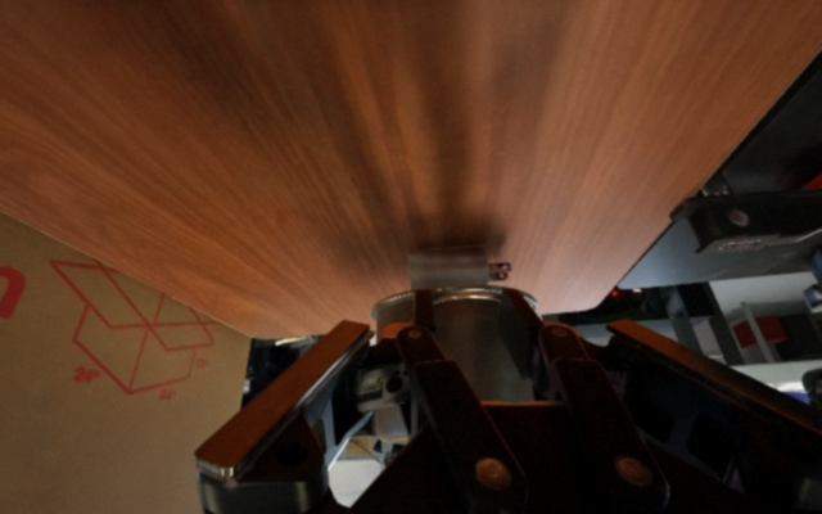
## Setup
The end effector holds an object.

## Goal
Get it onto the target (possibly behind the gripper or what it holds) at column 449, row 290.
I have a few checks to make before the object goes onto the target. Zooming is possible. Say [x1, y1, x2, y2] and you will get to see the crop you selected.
[340, 250, 560, 470]
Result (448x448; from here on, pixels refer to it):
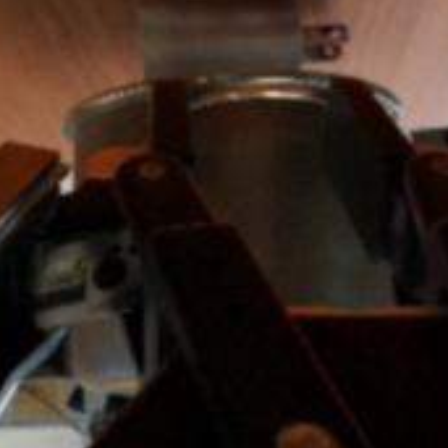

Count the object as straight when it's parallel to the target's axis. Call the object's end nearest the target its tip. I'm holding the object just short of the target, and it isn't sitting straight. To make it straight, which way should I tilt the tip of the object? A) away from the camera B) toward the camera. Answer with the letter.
A

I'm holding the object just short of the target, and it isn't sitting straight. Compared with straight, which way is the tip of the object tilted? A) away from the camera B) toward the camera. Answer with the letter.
B

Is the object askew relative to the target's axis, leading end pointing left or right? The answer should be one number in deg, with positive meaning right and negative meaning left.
2

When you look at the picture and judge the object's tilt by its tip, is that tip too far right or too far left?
The tip is too far right.

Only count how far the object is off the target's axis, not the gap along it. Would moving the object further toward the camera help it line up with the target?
No

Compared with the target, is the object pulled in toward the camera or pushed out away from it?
Pulled in

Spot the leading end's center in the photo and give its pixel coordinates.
(227, 121)

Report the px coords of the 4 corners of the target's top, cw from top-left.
(140, 66), (305, 54), (294, 92), (147, 103)

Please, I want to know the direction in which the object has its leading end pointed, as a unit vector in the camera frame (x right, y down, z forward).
[-0.03, -0.92, 0.39]

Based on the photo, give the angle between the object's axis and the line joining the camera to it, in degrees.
76

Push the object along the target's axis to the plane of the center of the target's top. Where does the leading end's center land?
(222, 72)

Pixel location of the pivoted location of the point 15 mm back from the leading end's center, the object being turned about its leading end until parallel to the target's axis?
(233, 171)
